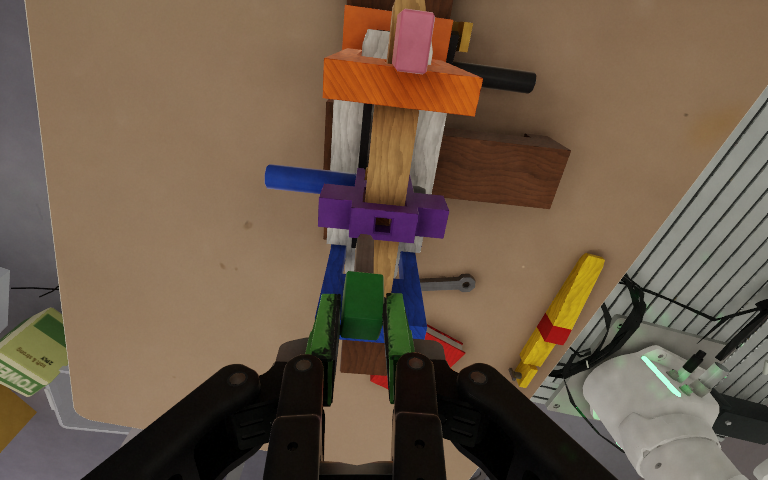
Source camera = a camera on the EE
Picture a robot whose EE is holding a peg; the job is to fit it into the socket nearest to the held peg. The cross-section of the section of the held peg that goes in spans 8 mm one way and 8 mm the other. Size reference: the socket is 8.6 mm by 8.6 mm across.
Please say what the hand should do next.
Swing the peg's rear end 15.2° to the near side, pivoting on its leading end. Roll it 3.1° counterclockwise, as seen from its rear end. Move the peg 0.0092 m right and 0.0028 m to the far side. Then push it straight in.

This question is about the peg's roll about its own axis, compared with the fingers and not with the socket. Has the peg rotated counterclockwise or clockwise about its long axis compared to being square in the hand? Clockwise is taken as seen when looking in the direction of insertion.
clockwise

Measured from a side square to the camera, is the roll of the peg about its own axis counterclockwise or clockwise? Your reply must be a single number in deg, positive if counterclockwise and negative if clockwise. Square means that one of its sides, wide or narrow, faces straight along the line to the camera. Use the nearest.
-6.2

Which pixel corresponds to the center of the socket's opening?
(383, 226)

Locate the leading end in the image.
(364, 237)

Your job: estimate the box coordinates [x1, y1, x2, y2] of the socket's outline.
[373, 217, 392, 234]

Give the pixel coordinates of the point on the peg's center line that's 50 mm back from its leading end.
(361, 325)

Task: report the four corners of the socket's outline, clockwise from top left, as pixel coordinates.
(375, 217), (392, 219), (390, 234), (373, 232)

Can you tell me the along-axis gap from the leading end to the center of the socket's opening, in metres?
0.0188 m

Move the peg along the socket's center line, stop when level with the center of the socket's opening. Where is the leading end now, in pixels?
(366, 220)

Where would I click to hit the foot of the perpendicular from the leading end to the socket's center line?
(383, 243)
